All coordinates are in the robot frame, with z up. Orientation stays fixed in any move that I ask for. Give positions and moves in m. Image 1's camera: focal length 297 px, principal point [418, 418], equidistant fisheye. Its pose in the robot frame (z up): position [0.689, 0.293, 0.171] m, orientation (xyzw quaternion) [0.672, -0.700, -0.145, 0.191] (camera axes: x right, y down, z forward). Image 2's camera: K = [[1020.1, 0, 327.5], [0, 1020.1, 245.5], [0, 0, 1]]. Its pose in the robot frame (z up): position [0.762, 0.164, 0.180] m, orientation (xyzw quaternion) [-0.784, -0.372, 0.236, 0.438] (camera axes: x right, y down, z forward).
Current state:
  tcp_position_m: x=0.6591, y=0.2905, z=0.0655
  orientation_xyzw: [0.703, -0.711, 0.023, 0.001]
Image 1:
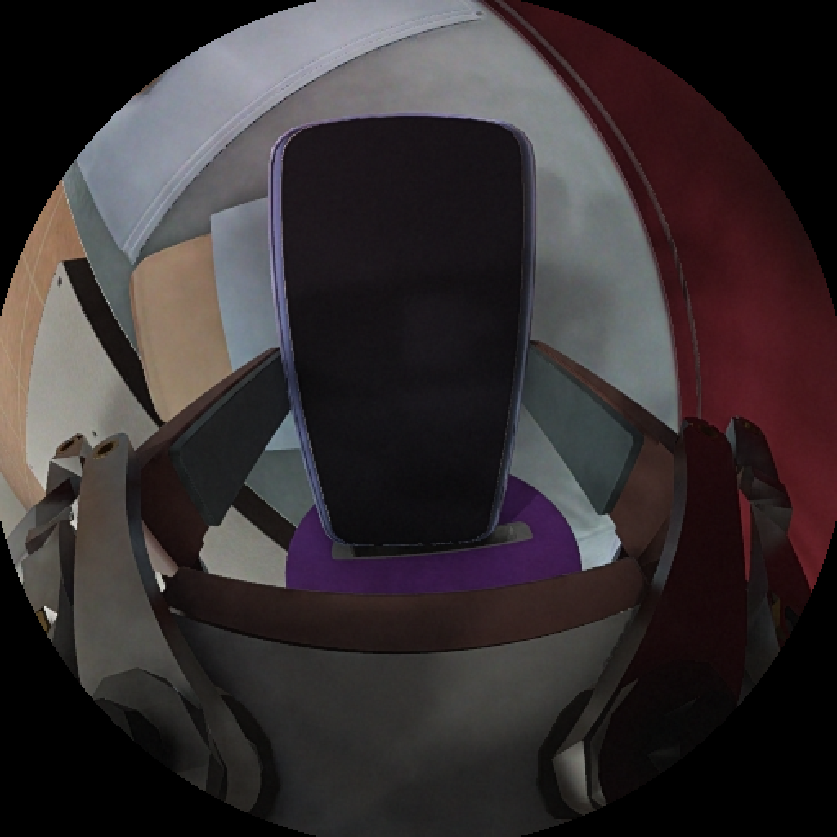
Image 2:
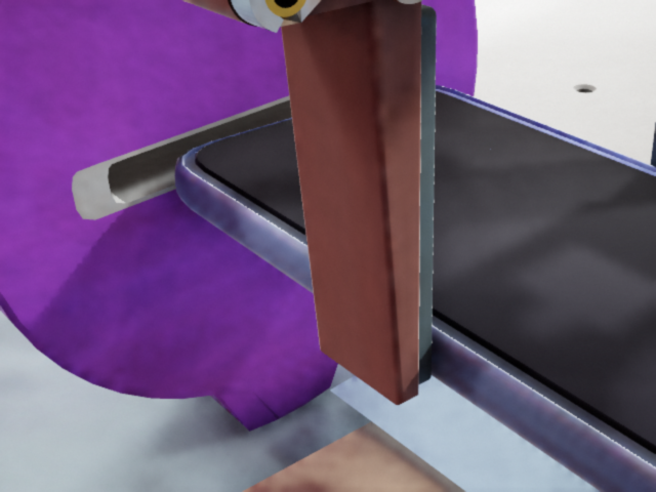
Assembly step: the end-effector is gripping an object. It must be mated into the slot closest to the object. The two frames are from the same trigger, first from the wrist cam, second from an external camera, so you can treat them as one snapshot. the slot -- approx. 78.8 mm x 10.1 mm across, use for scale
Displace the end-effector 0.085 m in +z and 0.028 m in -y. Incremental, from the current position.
x=0.0000, y=-0.0280, z=0.0850

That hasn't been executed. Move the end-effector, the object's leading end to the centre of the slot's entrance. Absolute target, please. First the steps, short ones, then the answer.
Now at x=0.6591, y=0.2905, z=0.0655
Move by x=-0.0004, y=-0.0106, z=0.0027
x: 0.6591 - 0.0004 = 0.6587
y: 0.2905 - 0.0106 = 0.2799
z: 0.0655 + 0.0027 = 0.0682
Answer: x=0.6587, y=0.2799, z=0.0682
